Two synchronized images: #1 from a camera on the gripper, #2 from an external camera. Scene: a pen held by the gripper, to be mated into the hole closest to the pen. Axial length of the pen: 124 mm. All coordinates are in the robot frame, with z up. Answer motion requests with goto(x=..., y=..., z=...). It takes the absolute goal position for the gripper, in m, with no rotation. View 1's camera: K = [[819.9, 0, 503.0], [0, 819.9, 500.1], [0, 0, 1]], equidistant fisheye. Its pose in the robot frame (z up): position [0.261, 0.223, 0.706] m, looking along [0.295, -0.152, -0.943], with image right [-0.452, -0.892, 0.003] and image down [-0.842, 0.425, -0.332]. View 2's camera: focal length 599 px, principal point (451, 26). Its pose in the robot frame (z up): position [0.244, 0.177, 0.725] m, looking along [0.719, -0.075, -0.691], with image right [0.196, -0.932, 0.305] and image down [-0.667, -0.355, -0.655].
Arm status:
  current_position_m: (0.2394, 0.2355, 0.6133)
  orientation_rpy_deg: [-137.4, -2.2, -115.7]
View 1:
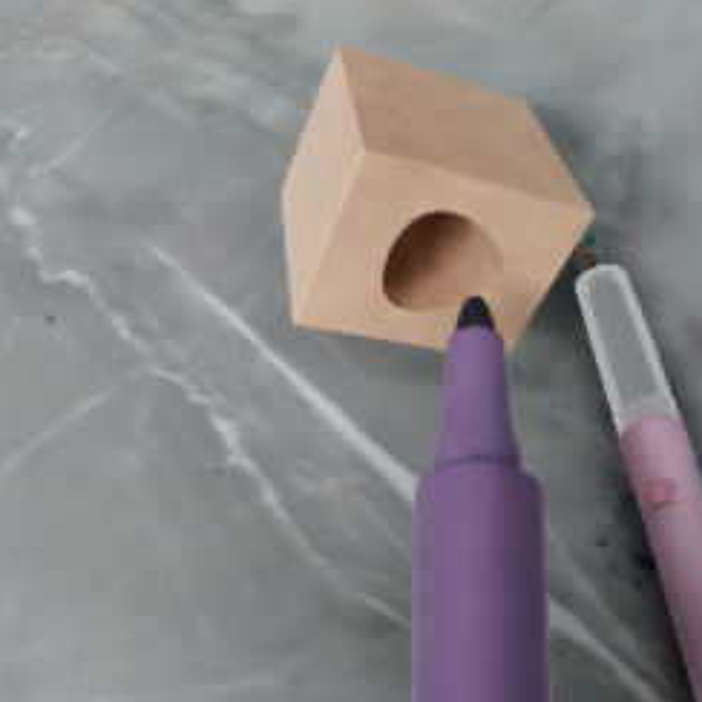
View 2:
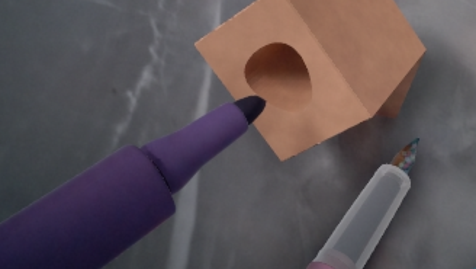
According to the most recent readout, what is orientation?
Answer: [-137.4, -2.2, -115.7]

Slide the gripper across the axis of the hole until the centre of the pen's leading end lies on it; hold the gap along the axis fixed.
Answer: goto(x=0.2392, y=0.2384, z=0.6105)
